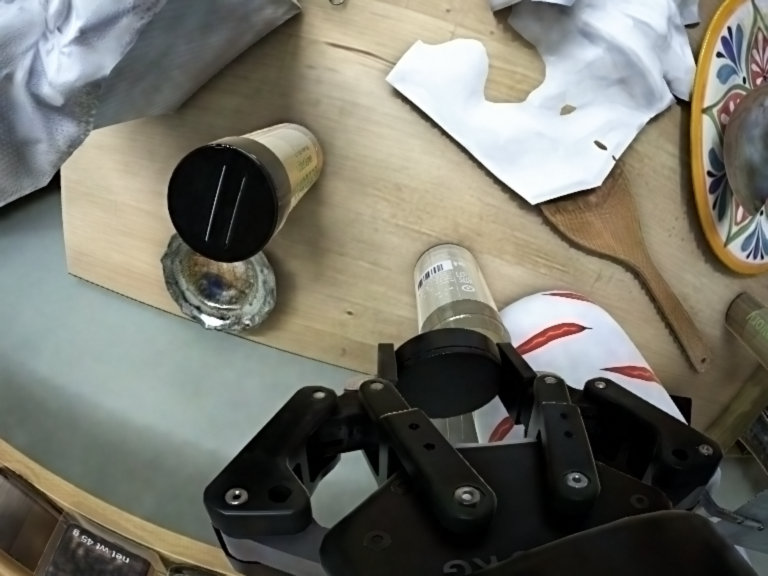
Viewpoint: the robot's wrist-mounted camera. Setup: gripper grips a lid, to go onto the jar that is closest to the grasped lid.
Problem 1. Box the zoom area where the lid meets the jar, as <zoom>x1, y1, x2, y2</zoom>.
<zoom>270, 240, 490, 460</zoom>
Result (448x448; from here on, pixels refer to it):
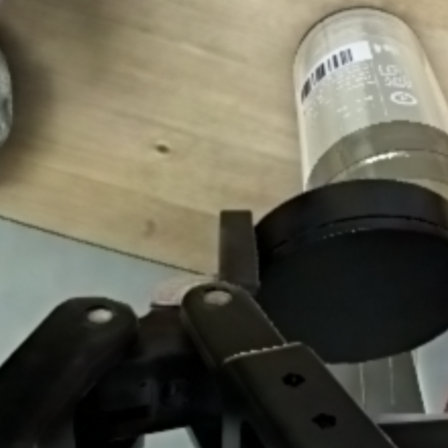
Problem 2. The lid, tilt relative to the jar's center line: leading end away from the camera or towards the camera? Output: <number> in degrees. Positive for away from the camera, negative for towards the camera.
-10
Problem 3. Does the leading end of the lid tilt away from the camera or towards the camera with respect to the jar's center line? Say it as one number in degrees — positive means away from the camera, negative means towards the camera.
-10
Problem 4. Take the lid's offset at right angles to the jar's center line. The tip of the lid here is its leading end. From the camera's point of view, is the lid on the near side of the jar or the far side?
The near side.
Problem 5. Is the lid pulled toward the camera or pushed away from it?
pulled
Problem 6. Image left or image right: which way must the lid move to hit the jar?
Image right
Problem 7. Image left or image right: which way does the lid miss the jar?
Image left
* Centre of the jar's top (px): [403, 249]
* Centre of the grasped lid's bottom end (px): [354, 257]
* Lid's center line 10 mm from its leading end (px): [360, 294]
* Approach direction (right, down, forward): [0.03, -0.49, 0.87]
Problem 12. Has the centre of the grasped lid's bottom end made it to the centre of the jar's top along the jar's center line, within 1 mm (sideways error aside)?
No
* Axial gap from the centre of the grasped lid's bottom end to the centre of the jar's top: 12.0 mm
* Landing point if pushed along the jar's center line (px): [349, 223]
